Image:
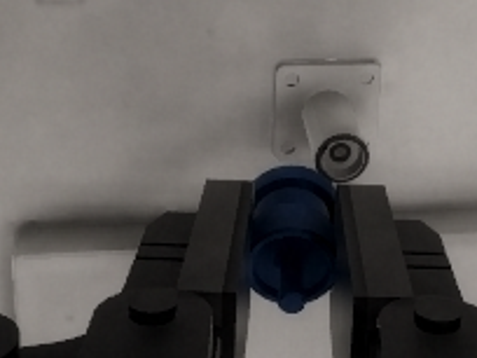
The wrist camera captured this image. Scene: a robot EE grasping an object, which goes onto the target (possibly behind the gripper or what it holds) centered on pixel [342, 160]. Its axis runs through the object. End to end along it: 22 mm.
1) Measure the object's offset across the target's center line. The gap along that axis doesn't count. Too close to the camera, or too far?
Too far.

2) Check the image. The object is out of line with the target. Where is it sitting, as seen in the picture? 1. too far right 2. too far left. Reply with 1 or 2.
2

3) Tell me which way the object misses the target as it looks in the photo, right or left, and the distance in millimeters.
Left, 9 millimeters

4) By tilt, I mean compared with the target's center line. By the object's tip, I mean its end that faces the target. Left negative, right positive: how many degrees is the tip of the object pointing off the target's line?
8°

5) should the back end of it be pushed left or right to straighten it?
right
